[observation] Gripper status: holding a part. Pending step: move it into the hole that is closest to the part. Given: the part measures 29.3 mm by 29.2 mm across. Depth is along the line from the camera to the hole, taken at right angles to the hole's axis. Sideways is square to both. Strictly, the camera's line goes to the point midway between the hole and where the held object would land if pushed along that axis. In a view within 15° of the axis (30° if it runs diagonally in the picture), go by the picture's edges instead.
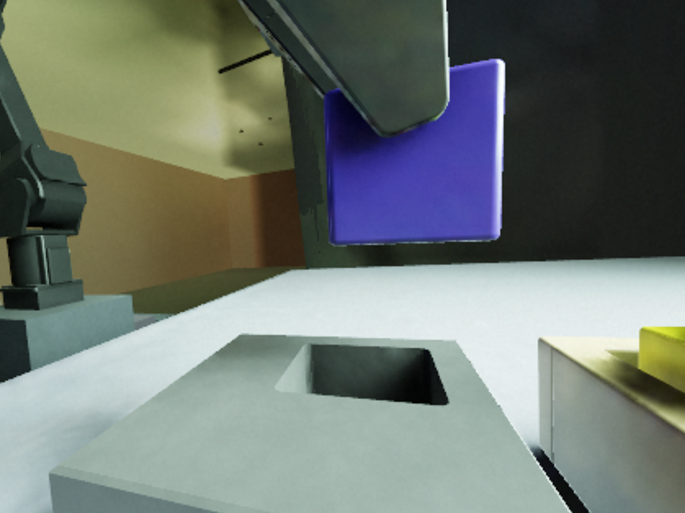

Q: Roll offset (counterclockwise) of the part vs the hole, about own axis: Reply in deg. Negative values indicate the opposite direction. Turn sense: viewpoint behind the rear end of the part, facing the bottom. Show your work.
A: Across its bottom, its midline runs from (337,240) to (481,235)
Matched to the hole, that would run from (337,240) to (481,235)
So it's rolled about 0°
Answer: 0

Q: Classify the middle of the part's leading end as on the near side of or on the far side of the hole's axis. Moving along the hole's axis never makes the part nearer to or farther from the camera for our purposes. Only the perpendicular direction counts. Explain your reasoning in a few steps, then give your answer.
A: Bottom at (404,238), hole at (359,367)
Gap along the axis ≈ 26.7 mm
Pushed straight in, it lands at (408,355)
Its miss has a component of 13.8 px to the far side
Scale that way ≈ 1.57 px/mm
Offset = 13.8 / 1.57 = 8.8 mm
Answer: far side

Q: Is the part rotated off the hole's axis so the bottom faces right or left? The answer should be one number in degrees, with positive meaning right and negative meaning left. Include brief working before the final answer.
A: Bottom at (404,238)
20 mm back along its center line: (403,144)
If it were straight, that would be at (400,145)
The difference has a component of 2.5 px right
At about 5.1 px/mm, that's 2.5 / 5.1 = 0.5 mm
Its rear end leans asin(0.5 / 20) = 1° that way, so its bottom points left
Answer: -1

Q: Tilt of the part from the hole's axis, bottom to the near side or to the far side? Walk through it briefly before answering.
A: If it were straight, the part would be seen about 89° from end-on
It's seen about 86° from end-on
Its rear end leans 89 - 86 = 3° to the near side, so its bottom points to the far side
Answer: far side

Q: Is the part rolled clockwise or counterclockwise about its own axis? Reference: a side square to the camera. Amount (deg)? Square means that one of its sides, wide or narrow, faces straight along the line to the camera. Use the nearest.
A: counterclockwise, 2°

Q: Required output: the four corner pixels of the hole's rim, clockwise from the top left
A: (304,343), (429,348), (451,406), (271,390)

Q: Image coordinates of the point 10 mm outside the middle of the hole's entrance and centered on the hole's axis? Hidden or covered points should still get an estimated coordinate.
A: (357,321)

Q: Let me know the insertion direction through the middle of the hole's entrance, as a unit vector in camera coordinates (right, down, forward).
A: [0.07, 0.99, 0.07]

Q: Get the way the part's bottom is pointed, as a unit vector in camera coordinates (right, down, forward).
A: [0.07, 0.99, 0.13]
